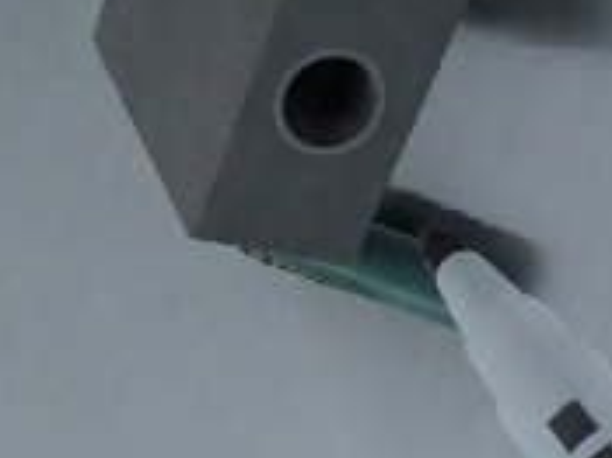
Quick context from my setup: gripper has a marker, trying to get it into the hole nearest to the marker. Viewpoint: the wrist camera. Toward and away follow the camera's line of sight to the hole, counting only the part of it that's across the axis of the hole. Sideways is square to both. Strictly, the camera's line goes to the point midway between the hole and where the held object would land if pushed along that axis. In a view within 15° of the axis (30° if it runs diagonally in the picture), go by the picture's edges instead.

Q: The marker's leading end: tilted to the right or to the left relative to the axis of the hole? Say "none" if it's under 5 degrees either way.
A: none

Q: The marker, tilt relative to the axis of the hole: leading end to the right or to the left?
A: Left

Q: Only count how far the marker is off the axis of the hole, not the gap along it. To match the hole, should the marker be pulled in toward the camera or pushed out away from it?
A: Pulled in

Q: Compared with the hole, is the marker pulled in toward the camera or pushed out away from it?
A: Pushed out
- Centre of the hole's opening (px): [330, 103]
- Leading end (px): [426, 230]
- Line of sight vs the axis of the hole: 33 degrees
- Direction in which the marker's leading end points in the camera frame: [-0.48, -0.61, 0.63]
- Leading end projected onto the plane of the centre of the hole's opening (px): [340, 110]
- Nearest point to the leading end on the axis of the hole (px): [416, 223]
